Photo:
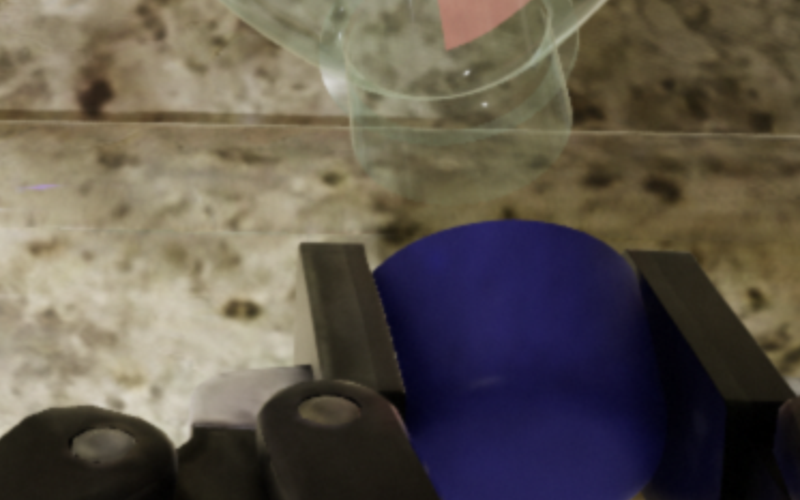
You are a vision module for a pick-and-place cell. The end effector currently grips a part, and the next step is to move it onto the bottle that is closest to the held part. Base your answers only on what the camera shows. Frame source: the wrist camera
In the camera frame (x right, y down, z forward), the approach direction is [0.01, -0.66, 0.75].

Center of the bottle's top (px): (461, 129)
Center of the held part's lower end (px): (494, 313)
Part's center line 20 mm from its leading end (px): (520, 473)
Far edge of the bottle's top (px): (473, 204)
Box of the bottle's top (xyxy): [350, 44, 573, 205]
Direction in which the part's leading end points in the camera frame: [0.01, -0.68, 0.73]
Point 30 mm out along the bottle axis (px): (494, 333)
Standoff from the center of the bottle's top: 21.1 mm
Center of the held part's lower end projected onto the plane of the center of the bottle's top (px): (471, 176)
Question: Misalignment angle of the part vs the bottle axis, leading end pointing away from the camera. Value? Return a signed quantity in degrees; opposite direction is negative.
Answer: -1
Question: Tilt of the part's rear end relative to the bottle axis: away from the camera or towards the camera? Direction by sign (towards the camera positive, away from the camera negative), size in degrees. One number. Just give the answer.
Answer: -1
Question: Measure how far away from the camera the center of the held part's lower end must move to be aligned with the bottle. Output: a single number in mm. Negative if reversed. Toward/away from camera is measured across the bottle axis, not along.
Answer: -8.0
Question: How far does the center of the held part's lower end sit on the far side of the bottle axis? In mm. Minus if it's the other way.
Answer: 8.0
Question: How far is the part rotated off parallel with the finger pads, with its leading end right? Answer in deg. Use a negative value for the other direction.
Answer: 0
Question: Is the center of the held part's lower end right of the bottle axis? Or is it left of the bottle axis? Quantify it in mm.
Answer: Right, 0.3 mm
